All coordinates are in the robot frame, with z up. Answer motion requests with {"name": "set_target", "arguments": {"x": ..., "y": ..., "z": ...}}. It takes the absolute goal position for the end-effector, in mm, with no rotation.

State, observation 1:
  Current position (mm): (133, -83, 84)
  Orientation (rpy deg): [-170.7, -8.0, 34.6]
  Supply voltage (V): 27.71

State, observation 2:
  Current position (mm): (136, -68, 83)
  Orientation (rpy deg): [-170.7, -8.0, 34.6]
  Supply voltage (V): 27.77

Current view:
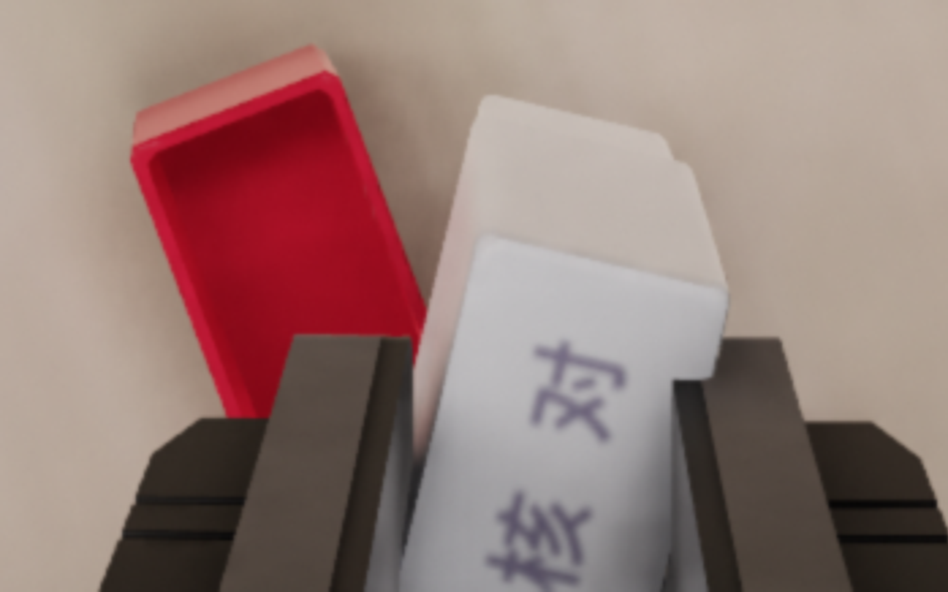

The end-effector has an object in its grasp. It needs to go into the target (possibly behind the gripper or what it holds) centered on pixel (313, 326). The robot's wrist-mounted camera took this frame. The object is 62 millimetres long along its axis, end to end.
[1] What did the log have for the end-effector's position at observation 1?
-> (133, -83, 84)
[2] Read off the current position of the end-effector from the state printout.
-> (136, -68, 83)
